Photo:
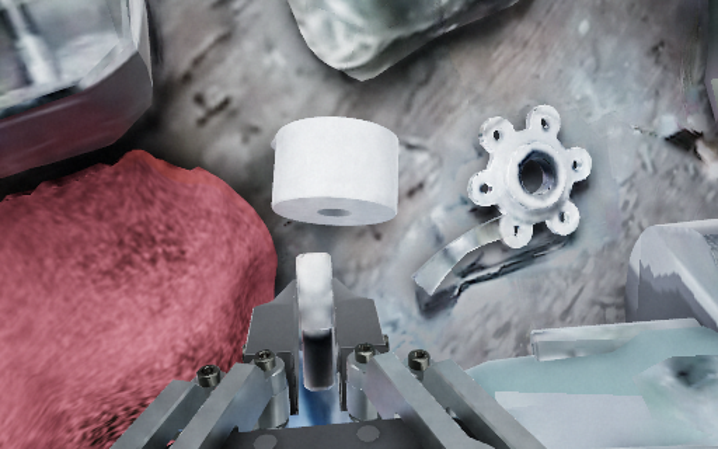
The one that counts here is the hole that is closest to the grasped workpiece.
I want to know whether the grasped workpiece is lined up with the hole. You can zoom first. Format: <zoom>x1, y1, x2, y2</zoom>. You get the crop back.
<zoom>160, 120, 410, 370</zoom>
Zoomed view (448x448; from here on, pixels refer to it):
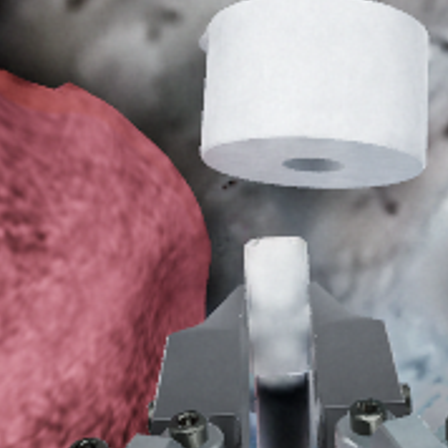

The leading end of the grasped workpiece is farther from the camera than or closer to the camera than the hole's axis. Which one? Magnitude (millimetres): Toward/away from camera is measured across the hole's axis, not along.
Unclear from this view: somewhere between 12.0 mm closer and 2.0 mm closer. A closer look or another angle would help.

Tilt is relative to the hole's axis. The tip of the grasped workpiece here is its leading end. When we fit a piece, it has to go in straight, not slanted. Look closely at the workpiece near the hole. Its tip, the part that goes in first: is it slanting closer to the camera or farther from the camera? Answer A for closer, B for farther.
A

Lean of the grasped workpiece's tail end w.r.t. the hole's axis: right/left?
right

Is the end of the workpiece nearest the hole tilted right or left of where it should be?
left
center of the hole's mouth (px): (313, 165)
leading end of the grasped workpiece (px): (275, 237)
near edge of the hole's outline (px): (314, 157)
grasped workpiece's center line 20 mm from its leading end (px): (280, 335)
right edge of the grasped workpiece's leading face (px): (307, 235)
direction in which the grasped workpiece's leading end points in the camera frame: [-0.05, -1.00, 0.07]
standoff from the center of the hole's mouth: 16.5 mm
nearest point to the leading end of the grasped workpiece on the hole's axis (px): (310, 241)
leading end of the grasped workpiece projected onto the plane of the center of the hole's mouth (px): (279, 159)
